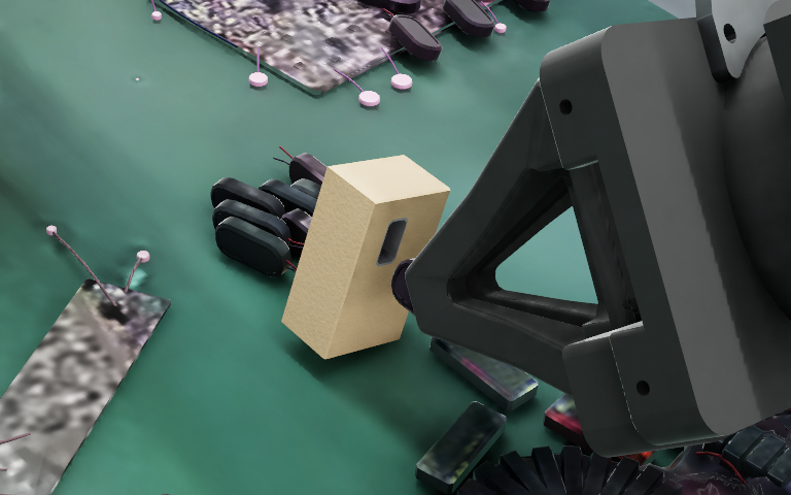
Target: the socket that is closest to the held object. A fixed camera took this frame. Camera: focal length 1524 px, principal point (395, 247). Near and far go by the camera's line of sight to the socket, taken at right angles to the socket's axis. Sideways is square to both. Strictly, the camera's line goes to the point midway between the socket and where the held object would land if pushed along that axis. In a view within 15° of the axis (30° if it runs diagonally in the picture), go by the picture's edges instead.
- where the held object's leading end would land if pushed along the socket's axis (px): (374, 251)

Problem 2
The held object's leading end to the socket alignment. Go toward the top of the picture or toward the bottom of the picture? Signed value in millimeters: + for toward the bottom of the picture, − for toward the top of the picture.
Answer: -4.2

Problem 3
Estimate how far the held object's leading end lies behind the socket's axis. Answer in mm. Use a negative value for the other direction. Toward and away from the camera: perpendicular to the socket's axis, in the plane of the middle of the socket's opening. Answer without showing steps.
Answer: -3.3
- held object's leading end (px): (399, 271)
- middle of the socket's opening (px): (391, 242)
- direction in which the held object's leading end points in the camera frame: [-0.66, -0.51, 0.55]

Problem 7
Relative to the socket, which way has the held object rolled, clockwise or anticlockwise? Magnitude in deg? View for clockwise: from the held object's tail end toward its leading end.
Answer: clockwise, 8°
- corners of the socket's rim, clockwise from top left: (390, 222), (407, 219), (393, 260), (376, 264)

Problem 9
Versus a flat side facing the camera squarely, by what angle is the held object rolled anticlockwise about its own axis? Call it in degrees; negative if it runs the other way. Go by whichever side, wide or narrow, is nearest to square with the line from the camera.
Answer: 26
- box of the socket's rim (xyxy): [376, 219, 407, 264]
